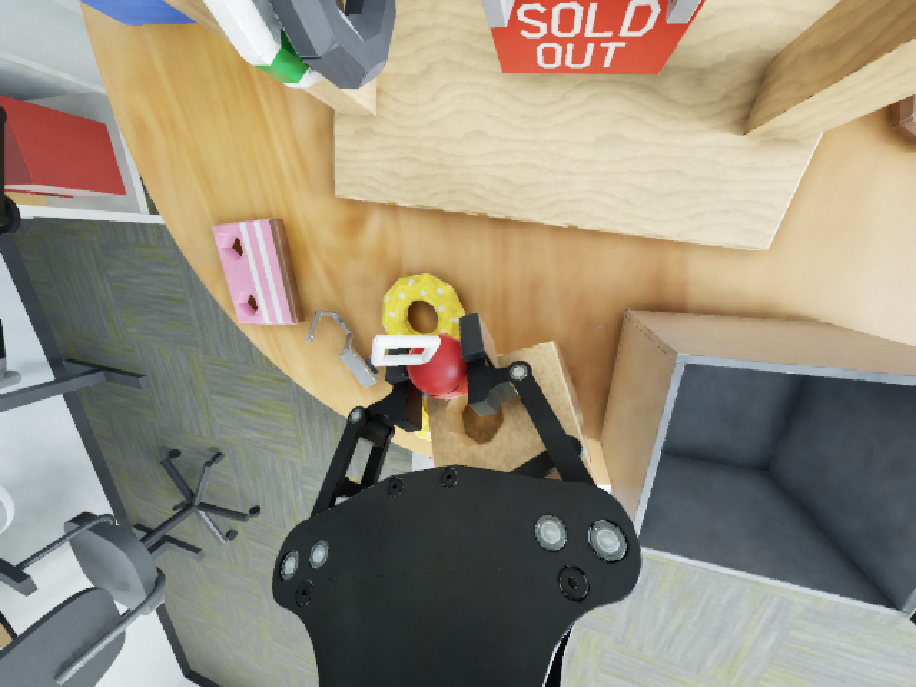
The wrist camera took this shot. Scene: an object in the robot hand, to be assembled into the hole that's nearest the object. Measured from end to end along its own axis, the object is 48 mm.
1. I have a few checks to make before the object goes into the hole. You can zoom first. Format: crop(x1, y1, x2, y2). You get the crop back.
crop(340, 240, 550, 450)
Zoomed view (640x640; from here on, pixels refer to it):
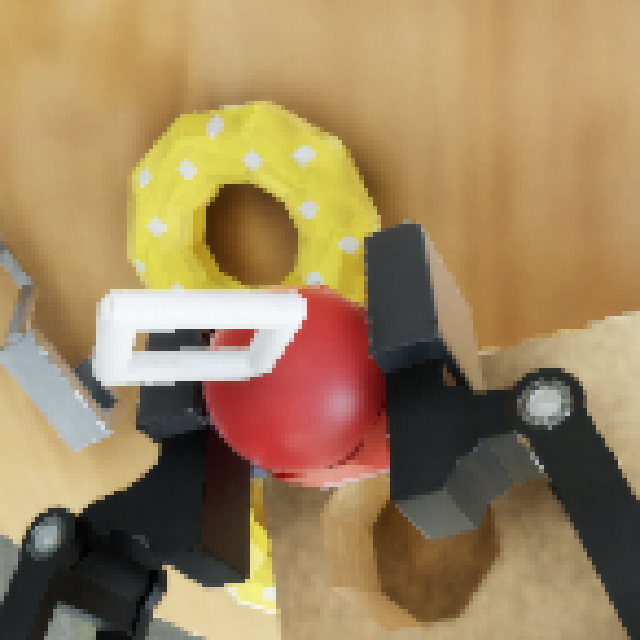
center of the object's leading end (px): [343, 395]
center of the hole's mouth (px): [406, 532]
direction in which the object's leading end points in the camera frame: [0.38, 0.23, 0.89]
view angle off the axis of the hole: 19°
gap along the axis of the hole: 7.5 mm
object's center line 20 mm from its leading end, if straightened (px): [275, 355]
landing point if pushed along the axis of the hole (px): [363, 407]
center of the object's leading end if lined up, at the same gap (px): [387, 526]

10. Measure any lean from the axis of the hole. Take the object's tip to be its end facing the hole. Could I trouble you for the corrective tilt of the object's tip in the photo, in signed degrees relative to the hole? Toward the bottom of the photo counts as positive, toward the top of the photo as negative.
+4°

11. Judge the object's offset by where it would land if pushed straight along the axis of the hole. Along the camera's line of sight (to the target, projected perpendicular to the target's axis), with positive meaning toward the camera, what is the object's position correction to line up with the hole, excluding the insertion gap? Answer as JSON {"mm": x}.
{"mm": 12.8}

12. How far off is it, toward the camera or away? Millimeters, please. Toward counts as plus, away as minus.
-12.8 mm
